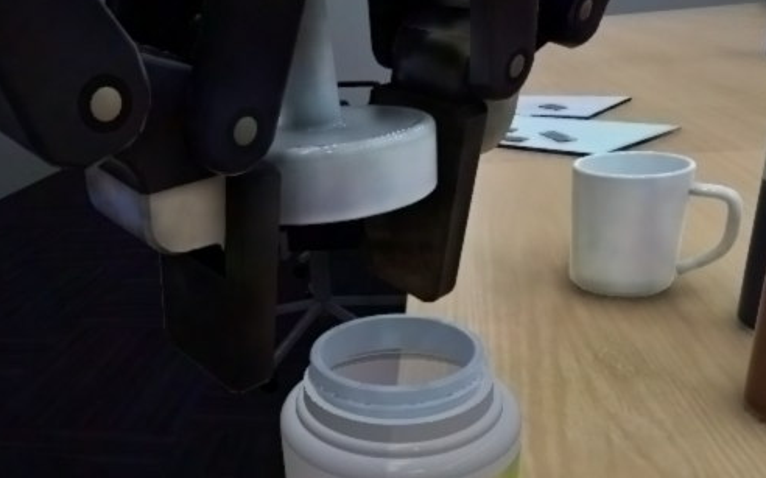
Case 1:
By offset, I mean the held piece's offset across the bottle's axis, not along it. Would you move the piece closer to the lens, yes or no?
No
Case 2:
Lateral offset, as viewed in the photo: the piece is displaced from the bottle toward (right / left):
Left
